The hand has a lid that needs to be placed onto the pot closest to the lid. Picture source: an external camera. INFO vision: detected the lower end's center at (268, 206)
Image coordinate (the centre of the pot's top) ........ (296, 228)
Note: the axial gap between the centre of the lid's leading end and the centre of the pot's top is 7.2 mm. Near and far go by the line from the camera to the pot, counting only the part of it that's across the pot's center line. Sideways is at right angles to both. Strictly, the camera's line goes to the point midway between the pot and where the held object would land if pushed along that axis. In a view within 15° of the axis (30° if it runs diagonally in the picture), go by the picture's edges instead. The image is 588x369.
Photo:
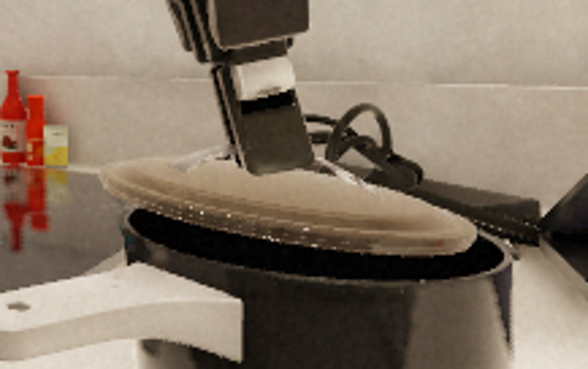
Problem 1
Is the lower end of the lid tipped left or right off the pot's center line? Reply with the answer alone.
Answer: left

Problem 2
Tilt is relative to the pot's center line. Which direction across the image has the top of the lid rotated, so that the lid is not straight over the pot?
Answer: Right

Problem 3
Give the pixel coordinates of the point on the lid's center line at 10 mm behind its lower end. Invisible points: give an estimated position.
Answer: (269, 176)

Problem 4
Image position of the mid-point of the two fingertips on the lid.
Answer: (274, 166)

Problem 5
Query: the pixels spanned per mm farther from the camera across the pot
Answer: 0.7

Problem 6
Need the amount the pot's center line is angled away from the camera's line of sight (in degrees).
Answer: 77

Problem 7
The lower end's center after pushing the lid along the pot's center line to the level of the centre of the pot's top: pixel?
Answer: (269, 227)

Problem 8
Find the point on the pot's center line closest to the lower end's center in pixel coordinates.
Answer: (295, 207)
